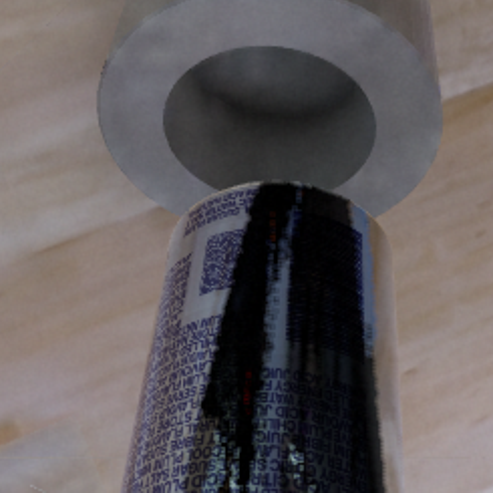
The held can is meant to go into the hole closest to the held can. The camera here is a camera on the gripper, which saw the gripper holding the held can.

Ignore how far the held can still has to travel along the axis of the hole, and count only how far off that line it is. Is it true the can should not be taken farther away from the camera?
Yes
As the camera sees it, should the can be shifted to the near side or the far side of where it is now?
the near side
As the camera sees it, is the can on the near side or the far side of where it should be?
the far side
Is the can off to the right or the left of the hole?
It's off to the right.
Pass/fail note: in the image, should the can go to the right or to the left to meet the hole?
To the left
